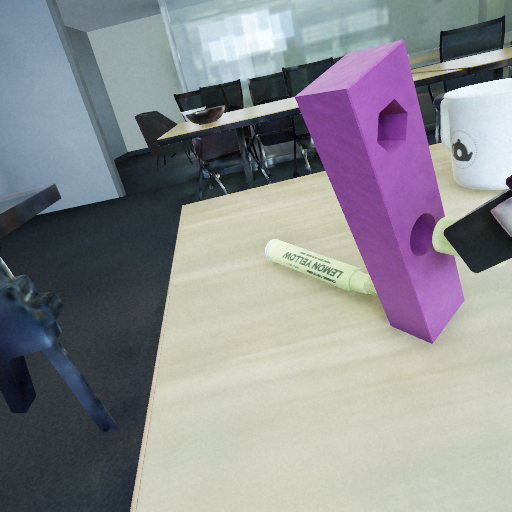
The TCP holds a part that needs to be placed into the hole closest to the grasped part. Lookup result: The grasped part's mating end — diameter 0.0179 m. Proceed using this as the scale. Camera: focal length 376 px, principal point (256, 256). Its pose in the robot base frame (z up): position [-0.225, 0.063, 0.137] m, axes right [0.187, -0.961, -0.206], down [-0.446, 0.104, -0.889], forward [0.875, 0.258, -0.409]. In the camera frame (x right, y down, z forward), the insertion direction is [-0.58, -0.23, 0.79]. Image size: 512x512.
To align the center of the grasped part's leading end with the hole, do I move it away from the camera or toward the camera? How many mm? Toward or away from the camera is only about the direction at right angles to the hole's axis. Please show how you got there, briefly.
Leading end at (442, 234), hole at (423, 234)
Gap along the axis ≈ 1.2 mm
Pushed straight in, it lands at (439, 234)
Its miss has a component of 15.9 px away from the camera
Scale that way ≈ 1.18 px/mm
Offset = 15.9 / 1.18 = 13.5 mm
=> Toward, 13.5 mm

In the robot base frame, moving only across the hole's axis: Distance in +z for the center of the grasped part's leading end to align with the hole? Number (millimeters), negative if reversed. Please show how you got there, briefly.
Move down in the image ≈ 1.6 mm, along [-0.34, 0.32, -0.88]
Move away from the camera ≈ -13.5 mm, along [0.65, -0.60, -0.47]
z: 1.6 × -0.88 + -13.5 × -0.47 = 4.9 mm
=> 4.9

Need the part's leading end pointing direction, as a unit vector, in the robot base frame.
[0.69, 0.72, -0.05]

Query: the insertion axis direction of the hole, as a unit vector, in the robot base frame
[0.68, 0.73, 0.00]

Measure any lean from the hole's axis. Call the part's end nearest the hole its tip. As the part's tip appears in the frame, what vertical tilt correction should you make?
Tip tilted up

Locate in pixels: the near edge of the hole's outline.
(411, 232)

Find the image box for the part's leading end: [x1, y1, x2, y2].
[431, 217, 452, 252]

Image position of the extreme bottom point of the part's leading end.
(438, 252)

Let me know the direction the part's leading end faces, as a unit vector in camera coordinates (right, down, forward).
[-0.55, -0.19, 0.81]

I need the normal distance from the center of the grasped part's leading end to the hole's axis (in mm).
13.6 mm
